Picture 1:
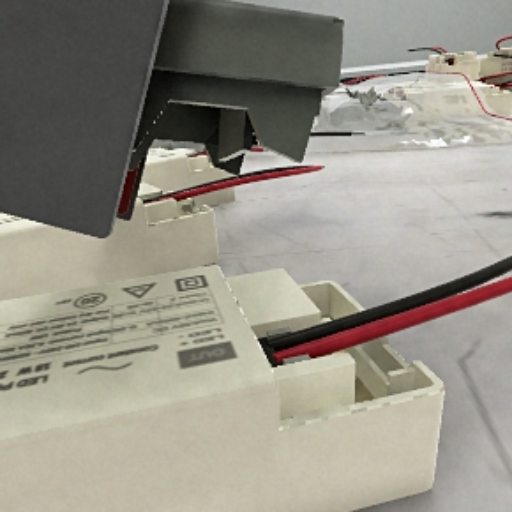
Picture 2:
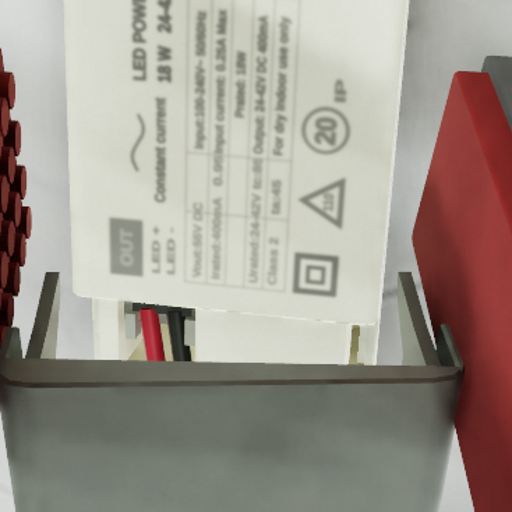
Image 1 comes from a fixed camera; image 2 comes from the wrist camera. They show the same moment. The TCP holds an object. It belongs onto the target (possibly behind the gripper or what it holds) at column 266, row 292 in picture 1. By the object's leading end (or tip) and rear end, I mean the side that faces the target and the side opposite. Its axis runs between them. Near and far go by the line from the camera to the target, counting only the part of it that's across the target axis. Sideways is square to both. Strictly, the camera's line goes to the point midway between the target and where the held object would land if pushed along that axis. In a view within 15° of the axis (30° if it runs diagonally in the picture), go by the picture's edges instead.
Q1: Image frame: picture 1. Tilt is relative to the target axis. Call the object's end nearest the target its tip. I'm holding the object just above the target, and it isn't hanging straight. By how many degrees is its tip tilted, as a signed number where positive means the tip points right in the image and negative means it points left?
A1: -9°
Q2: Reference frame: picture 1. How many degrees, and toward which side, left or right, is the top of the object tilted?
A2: 9 degrees, right
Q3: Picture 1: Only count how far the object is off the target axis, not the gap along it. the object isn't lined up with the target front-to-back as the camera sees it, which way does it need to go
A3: back, away from the camera
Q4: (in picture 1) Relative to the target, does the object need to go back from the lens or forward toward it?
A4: Back from the lens, 2.7 mm.
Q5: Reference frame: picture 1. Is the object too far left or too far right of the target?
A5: left
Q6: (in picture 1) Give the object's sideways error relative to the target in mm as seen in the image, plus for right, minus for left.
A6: -9.9 mm
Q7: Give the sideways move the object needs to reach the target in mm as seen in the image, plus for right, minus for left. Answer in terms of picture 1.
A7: +9.9 mm
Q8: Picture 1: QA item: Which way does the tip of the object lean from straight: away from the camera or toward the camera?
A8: The tip leans 15° toward the camera.
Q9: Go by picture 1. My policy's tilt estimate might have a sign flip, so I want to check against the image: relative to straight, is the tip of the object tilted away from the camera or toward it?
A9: The tip is tilted toward the camera.
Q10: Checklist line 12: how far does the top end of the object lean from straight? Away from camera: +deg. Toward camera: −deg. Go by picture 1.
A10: 15°
